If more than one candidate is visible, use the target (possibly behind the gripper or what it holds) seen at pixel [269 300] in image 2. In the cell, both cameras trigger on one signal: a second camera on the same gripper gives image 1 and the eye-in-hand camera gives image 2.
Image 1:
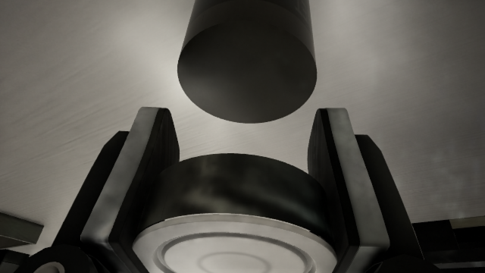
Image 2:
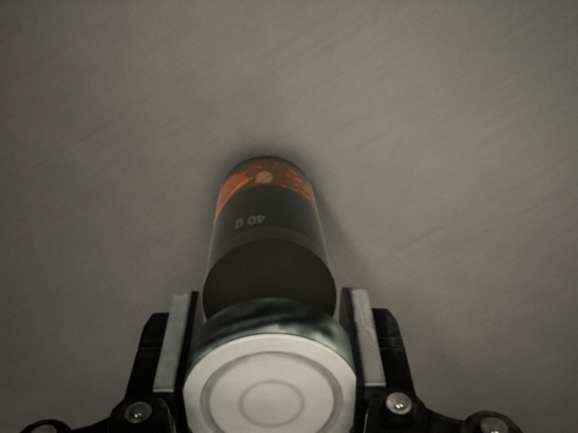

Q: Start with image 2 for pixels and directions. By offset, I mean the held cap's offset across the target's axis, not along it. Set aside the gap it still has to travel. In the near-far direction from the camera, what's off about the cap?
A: It's too near the camera.
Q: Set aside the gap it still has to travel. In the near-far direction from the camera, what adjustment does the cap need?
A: Move it farther from the camera.
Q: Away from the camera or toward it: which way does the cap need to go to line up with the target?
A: away
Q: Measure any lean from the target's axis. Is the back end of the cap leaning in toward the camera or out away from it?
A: away
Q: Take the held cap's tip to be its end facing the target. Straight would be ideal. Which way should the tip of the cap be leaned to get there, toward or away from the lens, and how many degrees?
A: Away from the lens, 8°
